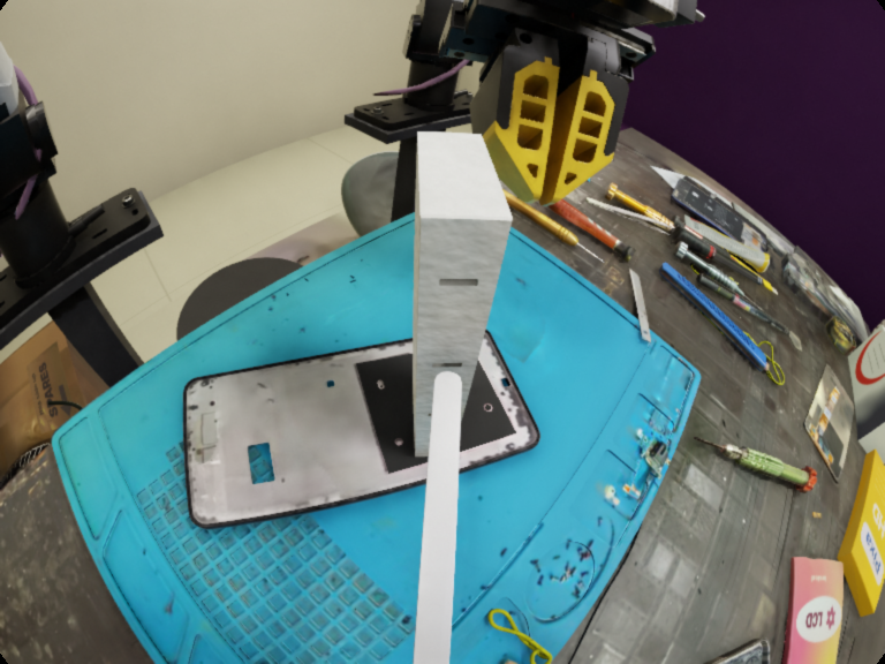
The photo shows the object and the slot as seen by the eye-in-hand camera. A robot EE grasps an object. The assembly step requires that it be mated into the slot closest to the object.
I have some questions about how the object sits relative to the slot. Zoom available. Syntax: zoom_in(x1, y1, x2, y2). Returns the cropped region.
zoom_in(370, 320, 540, 490)
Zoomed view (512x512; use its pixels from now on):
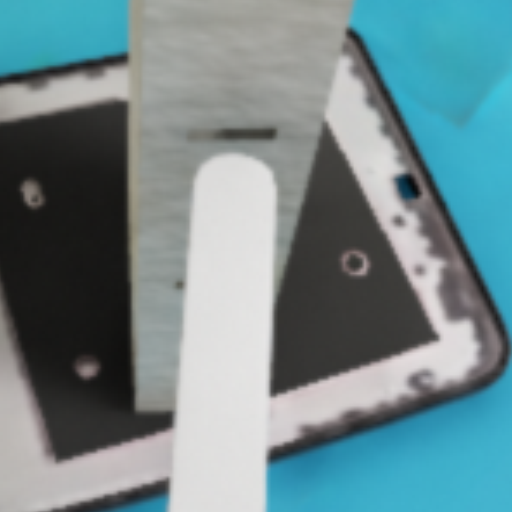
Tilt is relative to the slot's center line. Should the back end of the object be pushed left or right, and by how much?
Right, 7°
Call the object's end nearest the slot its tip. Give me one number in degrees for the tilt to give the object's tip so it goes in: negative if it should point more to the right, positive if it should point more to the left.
+7°
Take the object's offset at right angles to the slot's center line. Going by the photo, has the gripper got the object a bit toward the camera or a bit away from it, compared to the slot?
A bit toward the camera, 4 mm.
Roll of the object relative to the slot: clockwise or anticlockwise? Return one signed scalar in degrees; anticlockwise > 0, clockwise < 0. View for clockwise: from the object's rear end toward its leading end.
-1
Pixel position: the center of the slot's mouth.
(231, 134)
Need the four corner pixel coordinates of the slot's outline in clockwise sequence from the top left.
(187, 129), (277, 128), (274, 139), (186, 141)
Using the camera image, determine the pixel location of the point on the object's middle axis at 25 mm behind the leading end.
(219, 452)
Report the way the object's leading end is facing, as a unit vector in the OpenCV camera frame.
[0.05, -0.81, 0.58]
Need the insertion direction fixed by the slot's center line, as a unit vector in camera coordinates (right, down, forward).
[-0.06, -0.79, 0.61]
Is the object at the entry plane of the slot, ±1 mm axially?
no
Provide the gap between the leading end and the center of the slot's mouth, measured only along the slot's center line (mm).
4 mm
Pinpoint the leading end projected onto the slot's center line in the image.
(235, 179)
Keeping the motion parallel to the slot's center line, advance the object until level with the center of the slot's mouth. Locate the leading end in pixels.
(232, 110)
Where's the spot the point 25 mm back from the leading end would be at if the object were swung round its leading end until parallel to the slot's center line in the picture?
(261, 449)
